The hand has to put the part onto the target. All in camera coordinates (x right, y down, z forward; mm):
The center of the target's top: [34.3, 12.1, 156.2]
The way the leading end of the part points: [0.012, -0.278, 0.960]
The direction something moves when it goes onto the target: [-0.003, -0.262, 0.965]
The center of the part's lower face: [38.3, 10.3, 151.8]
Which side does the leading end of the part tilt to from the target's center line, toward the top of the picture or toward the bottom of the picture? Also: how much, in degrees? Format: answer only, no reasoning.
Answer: 1° up
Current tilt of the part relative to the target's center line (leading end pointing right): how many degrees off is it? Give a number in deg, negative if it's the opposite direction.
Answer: 1
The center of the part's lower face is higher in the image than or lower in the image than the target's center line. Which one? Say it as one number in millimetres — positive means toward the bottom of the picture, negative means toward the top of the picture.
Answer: -3
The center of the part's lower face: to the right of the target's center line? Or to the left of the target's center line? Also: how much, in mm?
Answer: 4 mm right
